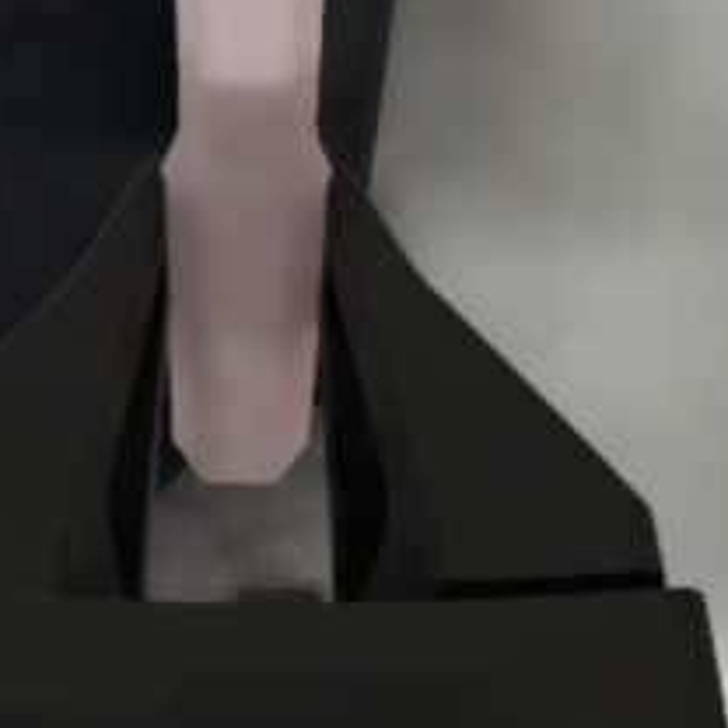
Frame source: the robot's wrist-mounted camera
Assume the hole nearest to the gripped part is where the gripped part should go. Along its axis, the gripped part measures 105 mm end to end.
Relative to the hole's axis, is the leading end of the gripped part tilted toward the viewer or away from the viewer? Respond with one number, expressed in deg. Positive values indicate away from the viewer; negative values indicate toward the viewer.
13
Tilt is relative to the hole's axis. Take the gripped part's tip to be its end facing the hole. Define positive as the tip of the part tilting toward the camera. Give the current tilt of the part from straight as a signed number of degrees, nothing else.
-13
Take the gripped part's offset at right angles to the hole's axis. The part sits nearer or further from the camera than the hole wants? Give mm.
Further, 1.7 mm.
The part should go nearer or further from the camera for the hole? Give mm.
Nearer, 1.7 mm.
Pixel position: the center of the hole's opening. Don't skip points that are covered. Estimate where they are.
x=278, y=629
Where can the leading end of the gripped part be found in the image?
x=240, y=442
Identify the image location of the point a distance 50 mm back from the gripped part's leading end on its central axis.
x=246, y=191
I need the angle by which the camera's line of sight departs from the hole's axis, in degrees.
44 degrees
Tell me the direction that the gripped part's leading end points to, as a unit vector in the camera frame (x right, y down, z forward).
[0.00, 0.79, 0.61]
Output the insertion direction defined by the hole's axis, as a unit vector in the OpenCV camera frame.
[0.05, 0.91, 0.42]
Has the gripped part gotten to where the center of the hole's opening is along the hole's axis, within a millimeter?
no
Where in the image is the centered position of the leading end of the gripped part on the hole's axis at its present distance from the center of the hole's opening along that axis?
x=277, y=447
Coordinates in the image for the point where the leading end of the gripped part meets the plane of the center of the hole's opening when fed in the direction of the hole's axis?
x=246, y=624
